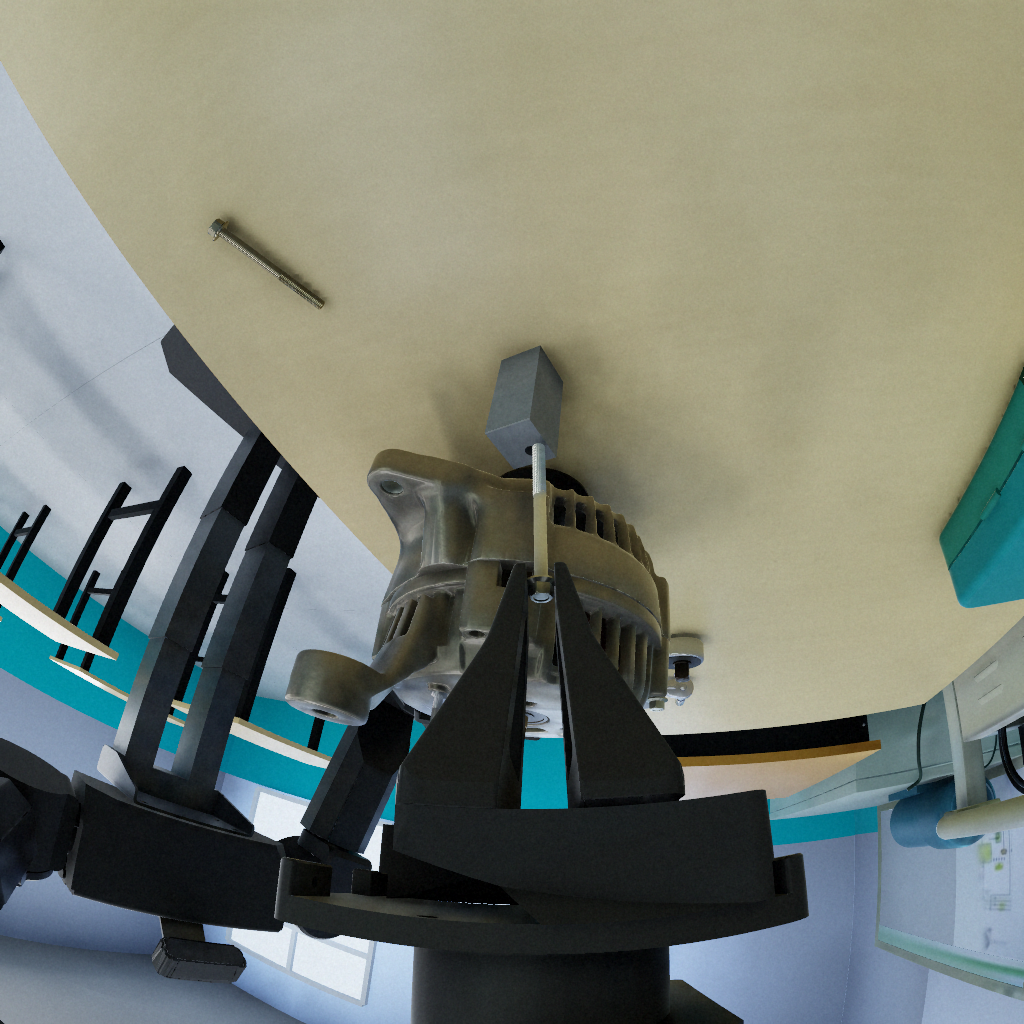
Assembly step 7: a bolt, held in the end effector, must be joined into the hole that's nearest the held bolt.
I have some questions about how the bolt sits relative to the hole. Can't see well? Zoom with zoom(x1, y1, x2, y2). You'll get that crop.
zoom(480, 410, 600, 530)
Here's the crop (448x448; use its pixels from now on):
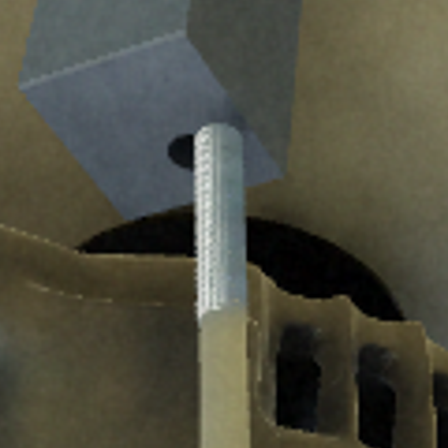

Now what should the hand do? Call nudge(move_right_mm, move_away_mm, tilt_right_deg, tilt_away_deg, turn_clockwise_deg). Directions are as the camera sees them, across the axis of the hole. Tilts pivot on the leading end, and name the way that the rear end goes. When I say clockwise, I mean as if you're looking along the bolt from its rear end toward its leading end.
nudge(-2.3, 5.4, -6, 1, 0)
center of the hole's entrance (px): (193, 152)
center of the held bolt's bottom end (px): (218, 135)
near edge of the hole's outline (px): (195, 134)
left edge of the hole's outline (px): (167, 149)
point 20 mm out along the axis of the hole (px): (173, 301)
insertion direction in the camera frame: [0.12, -0.80, 0.59]
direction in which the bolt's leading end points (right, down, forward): [0.02, -0.80, 0.60]
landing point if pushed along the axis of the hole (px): (220, 119)
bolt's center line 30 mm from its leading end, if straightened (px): (188, 371)
